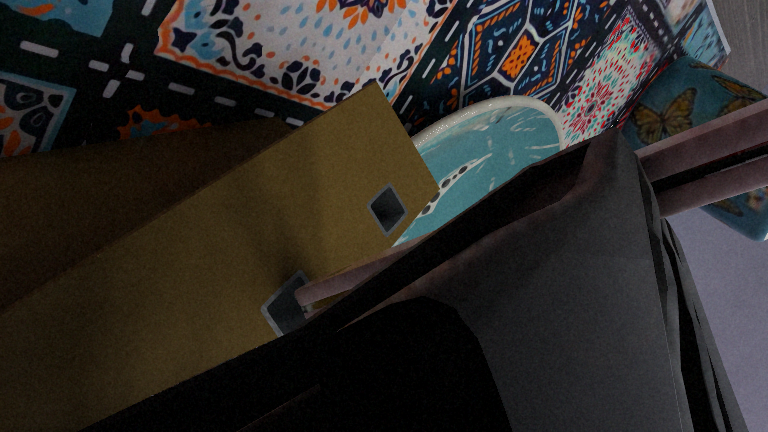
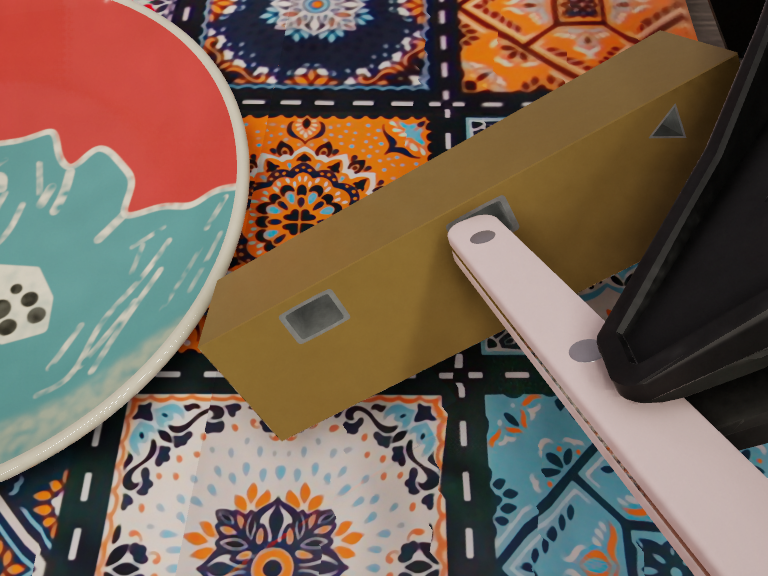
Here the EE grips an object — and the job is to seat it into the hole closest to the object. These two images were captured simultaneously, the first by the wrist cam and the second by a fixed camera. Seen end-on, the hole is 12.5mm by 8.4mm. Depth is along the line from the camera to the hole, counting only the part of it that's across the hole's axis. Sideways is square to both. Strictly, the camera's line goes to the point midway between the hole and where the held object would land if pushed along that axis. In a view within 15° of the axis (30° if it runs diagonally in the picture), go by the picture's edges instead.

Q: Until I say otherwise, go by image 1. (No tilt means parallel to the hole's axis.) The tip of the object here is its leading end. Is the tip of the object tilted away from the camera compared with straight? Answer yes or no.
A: yes
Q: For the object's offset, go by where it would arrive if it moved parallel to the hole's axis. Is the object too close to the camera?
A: No.
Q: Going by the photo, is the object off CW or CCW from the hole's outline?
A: It's off 11.6° CW.
